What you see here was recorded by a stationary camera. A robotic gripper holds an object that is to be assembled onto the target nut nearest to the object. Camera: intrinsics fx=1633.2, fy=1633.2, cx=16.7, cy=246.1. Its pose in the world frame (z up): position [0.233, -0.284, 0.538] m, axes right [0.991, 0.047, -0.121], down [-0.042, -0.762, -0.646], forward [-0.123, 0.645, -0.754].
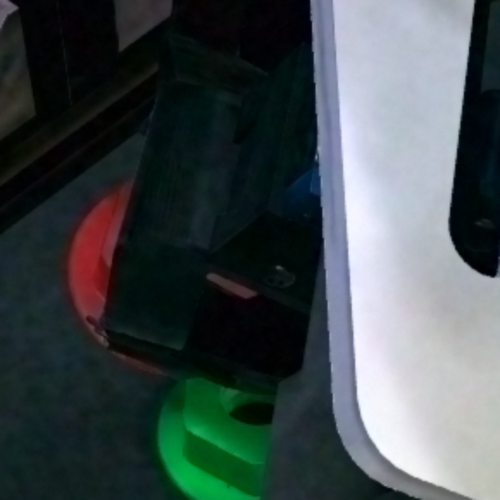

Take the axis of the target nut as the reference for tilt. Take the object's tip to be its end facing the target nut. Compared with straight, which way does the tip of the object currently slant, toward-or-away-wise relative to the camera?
Away from the camera
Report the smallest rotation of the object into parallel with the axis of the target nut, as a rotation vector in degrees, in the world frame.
[-12, -9, 0]
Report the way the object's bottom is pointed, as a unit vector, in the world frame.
[-0.16, 0.21, -0.96]
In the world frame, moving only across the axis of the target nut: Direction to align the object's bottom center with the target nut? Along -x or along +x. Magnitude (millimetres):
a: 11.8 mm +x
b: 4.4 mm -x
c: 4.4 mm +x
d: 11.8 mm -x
a
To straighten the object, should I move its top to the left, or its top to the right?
Top to the left
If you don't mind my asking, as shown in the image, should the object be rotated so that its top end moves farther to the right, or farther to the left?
Its top end should move 9.1° farther to the left.
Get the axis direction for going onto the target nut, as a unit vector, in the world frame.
[0.00, 0.00, -1.00]
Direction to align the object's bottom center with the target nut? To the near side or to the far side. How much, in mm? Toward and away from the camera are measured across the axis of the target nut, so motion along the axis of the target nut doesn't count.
near side, 6.2 mm
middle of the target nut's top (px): [257, 392]
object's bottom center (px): [177, 277]
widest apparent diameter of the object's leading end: 222 px
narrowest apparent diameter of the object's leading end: 194 px
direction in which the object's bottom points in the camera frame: [-0.03, 0.47, 0.88]
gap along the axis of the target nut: 23.1 mm
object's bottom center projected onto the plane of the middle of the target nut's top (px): [184, 364]
